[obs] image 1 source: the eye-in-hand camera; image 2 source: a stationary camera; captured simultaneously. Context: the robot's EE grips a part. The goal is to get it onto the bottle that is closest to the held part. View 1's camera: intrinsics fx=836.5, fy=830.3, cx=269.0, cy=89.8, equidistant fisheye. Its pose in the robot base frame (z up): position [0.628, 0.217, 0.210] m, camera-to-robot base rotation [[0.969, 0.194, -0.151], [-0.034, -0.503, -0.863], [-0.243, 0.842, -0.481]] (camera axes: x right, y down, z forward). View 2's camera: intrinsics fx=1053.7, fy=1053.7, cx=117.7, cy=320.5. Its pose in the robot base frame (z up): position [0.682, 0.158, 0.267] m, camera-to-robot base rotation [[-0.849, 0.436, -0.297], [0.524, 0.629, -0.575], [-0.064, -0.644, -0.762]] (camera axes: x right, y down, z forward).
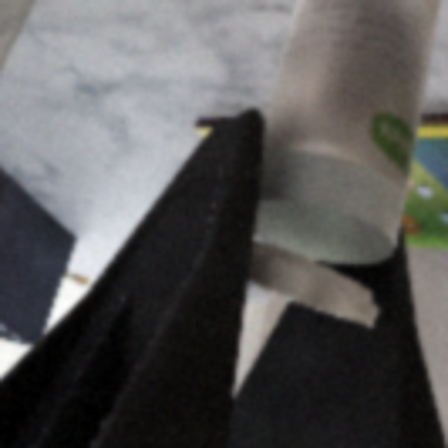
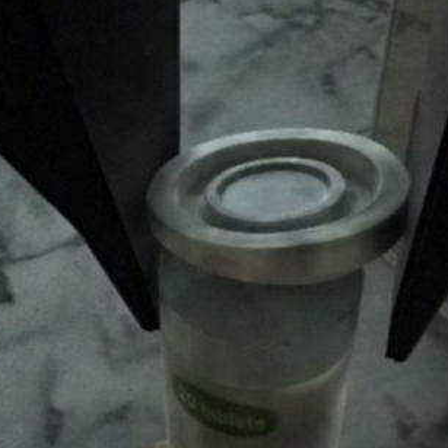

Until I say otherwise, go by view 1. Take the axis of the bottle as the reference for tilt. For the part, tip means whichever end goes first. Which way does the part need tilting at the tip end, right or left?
Left
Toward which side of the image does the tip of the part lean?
Right
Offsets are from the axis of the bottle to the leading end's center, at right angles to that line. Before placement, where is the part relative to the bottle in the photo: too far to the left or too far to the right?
It's too far to the left.
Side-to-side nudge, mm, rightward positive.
3.4 mm
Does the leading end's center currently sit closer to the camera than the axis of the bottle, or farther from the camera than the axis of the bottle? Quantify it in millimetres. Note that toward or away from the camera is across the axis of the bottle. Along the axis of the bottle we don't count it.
Farther, 1.7 mm
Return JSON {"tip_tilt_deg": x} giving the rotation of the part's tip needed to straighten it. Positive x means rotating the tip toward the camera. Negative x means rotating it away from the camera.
{"tip_tilt_deg": -11}
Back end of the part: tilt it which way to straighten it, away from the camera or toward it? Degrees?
Toward the camera, 11°
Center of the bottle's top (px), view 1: (315, 235)
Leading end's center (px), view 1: (288, 260)
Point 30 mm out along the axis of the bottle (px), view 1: (273, 400)
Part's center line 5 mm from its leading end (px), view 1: (278, 286)
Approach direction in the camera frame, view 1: [0.24, -0.84, 0.48]
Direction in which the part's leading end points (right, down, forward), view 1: [0.35, -0.89, 0.29]
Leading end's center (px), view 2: (276, 225)
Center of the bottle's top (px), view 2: (260, 267)
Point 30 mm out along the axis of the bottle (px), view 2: (270, 90)
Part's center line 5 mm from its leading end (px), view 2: (277, 192)
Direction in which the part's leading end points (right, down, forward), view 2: [0.06, 0.80, 0.60]
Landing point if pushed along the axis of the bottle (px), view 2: (274, 251)
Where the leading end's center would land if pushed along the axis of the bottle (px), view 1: (295, 233)
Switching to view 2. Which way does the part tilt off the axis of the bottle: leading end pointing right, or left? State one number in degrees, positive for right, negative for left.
1
